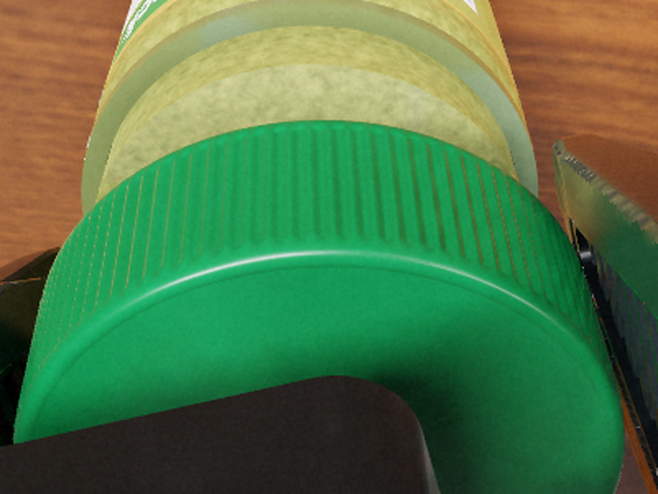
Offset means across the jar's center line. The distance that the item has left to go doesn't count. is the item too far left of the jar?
no
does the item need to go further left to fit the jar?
yes
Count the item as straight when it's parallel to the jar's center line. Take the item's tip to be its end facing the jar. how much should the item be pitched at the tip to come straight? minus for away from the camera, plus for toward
-4°
